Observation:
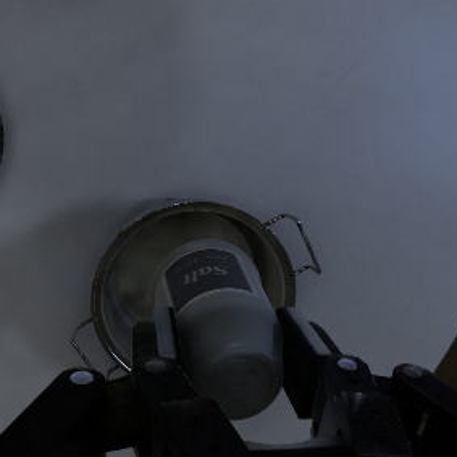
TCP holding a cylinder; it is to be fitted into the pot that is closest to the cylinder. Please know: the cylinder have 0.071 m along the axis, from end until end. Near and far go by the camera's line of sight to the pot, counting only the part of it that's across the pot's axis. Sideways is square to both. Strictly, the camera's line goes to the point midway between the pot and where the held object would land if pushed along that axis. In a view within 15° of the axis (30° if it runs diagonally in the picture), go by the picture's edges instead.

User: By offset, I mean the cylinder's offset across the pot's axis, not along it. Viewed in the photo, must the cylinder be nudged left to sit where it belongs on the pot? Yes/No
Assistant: Yes

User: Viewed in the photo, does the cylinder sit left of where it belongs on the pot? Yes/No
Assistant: No

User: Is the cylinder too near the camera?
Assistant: Yes

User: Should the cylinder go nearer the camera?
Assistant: No

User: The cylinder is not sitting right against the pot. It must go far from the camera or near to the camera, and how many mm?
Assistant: Far from the camera, by 17 mm.
